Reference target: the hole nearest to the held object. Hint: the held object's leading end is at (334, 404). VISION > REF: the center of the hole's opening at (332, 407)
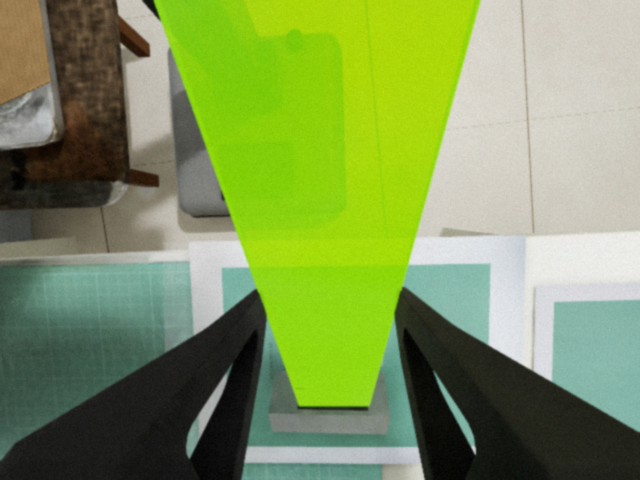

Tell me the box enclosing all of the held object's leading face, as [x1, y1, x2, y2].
[299, 402, 369, 406]

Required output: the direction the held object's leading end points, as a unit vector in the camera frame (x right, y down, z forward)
[0.05, 0.66, 0.75]

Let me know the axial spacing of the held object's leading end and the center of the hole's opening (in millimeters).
3.4 mm

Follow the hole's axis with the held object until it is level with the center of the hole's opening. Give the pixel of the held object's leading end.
(334, 406)

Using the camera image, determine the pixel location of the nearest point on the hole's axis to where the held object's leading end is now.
(332, 405)

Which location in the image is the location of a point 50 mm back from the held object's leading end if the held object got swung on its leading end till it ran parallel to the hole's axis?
(333, 362)

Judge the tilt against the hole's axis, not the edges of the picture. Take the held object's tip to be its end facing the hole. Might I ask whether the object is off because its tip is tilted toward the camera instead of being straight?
No

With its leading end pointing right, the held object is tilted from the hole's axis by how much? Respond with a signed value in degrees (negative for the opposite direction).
1
